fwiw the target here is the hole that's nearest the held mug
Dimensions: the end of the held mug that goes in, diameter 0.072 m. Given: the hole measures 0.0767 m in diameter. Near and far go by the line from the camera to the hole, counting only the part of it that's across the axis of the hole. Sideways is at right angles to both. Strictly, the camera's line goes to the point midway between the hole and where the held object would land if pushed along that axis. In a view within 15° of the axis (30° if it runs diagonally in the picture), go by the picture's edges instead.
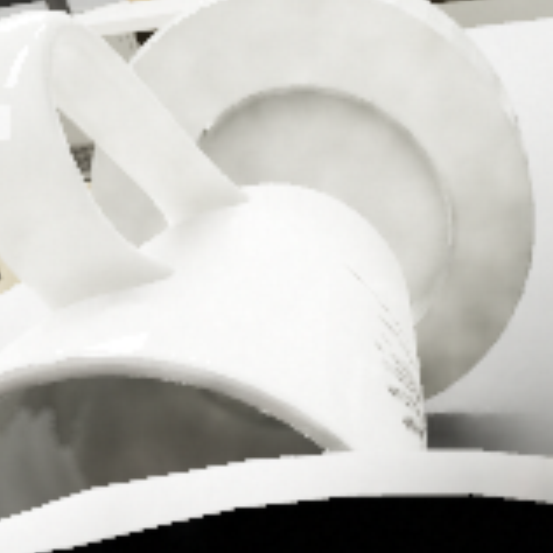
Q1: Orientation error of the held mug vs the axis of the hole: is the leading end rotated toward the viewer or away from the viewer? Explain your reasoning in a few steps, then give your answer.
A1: If it were straight, the held mug would be seen about 27° from end-on
It's seen about 23° from end-on
Its tail end leans 27 - 23 = 4° toward the viewer, so its leading end points away from the viewer
=> Away

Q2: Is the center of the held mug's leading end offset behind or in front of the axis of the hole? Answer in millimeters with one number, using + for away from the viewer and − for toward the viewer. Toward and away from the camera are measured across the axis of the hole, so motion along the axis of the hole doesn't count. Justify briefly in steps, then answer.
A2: Leading end at (285, 311), hole at (314, 234)
Gap along the axis ≈ 13.4 mm
Pushed straight in, it lands at (293, 292)
Its miss has a component of 61.1 px away from the viewer
Scale that way ≈ 3.29 px/mm
Offset = 61.1 / 3.29 = 18.6 mm
=> 18.6
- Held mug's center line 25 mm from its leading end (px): (270, 347)
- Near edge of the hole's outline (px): (368, 101)
